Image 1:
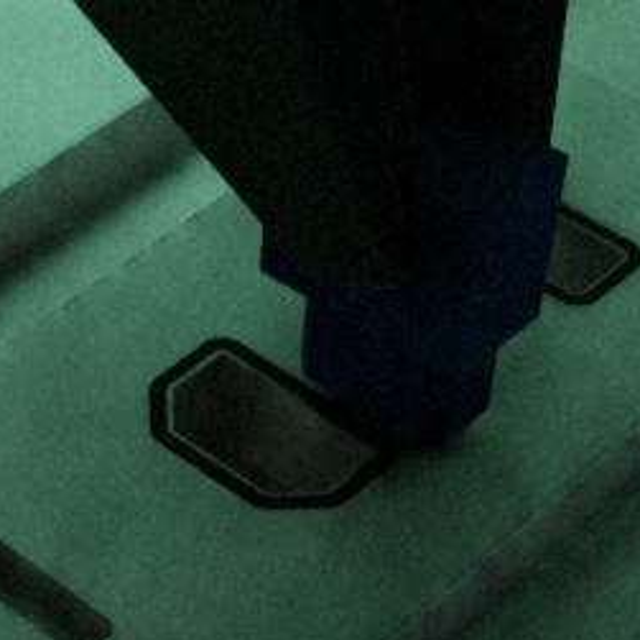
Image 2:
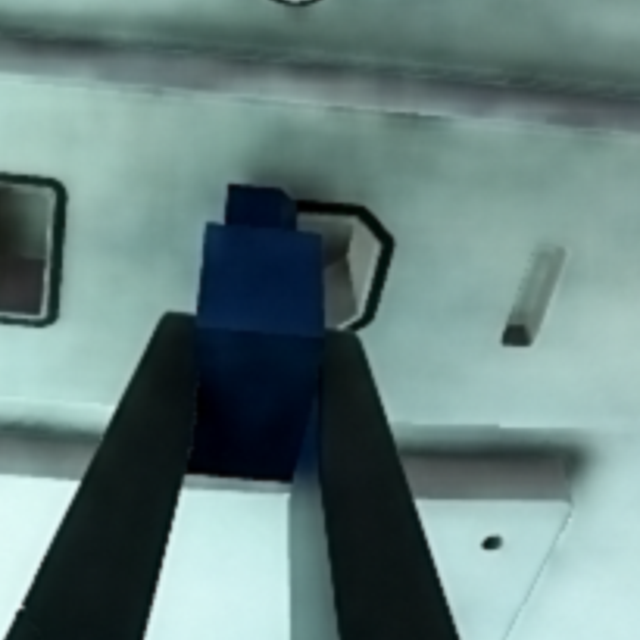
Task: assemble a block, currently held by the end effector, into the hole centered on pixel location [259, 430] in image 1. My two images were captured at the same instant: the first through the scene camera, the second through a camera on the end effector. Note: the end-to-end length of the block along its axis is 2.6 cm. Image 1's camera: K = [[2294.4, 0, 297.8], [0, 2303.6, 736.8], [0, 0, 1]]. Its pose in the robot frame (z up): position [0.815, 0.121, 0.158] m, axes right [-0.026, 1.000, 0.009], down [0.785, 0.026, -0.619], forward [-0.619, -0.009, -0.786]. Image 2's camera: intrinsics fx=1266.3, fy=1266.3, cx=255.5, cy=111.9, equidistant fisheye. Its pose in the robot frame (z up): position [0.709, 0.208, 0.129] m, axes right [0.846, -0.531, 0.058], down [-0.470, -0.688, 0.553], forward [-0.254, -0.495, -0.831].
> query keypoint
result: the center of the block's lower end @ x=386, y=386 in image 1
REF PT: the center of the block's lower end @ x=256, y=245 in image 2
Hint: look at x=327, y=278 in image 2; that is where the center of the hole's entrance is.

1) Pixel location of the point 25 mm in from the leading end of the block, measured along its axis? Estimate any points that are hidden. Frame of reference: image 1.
x=417, y=144
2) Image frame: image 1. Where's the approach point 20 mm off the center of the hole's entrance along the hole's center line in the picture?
x=258, y=252
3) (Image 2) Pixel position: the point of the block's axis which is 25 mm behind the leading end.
x=249, y=401
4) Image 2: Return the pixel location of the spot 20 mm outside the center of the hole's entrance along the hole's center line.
x=345, y=399
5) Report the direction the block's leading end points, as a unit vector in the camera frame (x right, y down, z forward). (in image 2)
[0.02, -0.54, 0.84]
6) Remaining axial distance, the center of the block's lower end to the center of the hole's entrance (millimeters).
3 mm
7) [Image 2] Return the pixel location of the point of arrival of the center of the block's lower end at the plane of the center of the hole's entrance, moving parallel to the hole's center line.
x=254, y=231
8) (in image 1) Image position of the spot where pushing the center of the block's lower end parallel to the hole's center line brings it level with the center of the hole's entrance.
x=385, y=407
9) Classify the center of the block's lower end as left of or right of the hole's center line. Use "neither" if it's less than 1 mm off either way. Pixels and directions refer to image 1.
right
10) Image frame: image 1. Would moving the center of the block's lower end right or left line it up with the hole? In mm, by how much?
left, 11 mm
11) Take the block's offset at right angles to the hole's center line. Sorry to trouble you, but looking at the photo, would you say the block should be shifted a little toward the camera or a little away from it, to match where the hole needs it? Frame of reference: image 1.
toward
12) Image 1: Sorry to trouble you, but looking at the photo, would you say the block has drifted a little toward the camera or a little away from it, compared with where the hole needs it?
away
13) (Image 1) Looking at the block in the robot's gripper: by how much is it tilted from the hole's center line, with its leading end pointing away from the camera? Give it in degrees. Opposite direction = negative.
-3
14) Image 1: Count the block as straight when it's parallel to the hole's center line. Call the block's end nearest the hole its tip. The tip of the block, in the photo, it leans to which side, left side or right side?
left
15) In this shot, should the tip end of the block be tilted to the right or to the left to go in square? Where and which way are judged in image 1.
It should be tilted to the right.
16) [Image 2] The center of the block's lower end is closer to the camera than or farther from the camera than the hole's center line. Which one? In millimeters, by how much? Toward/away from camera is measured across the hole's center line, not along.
closer, 9 mm
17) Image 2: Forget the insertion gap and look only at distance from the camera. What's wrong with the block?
Too close to the camera.
